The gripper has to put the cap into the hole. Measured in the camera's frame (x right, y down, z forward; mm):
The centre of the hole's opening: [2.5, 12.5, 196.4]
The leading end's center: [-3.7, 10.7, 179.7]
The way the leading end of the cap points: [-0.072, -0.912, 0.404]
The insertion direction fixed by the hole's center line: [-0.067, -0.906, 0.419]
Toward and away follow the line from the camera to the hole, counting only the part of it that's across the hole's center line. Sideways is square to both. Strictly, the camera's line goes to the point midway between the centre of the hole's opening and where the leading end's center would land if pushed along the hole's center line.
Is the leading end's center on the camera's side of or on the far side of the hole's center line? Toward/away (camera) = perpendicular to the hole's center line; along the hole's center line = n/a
Camera's side
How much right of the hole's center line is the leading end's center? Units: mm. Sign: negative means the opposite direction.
-6.1
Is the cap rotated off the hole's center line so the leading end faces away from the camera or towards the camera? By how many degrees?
0.9 degrees towards
